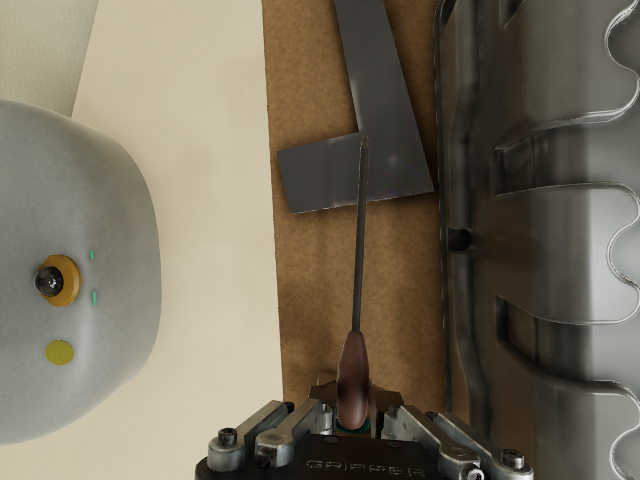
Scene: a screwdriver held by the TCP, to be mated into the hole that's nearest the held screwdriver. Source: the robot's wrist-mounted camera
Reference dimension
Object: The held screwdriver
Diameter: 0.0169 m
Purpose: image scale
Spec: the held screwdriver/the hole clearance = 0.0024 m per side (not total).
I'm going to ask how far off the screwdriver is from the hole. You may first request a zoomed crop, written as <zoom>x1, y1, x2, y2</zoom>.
<zoom>240, 300, 420, 480</zoom>
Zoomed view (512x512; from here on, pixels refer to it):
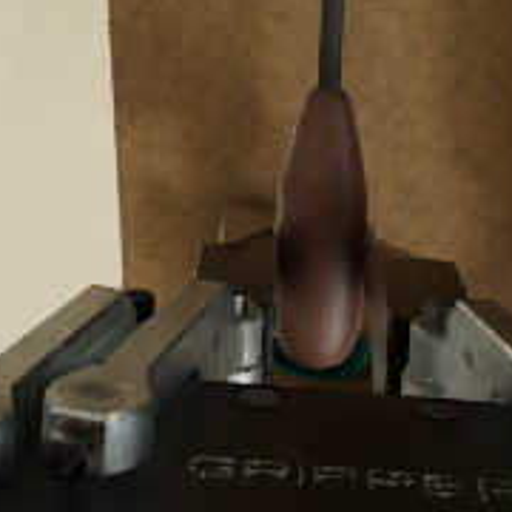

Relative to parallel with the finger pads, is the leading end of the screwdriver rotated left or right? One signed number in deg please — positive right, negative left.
0

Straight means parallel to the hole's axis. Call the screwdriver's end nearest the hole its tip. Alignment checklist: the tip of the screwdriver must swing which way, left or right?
left

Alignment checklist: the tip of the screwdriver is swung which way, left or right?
right

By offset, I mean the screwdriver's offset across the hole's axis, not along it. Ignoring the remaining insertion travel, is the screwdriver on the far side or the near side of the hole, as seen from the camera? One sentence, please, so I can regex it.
It is on the near side.

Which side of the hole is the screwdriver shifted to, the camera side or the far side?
The camera side, 6.1 mm.

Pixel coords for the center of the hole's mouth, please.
(312, 345)

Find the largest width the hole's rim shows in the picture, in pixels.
112

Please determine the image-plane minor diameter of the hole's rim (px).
56

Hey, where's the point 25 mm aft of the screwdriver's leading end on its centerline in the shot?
(321, 226)

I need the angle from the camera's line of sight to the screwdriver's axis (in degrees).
63

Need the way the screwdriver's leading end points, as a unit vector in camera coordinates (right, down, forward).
[-0.05, 1.00, 0.05]

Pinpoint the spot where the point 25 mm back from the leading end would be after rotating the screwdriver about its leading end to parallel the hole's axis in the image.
(332, 229)

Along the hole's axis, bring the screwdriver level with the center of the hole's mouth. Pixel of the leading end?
(313, 362)
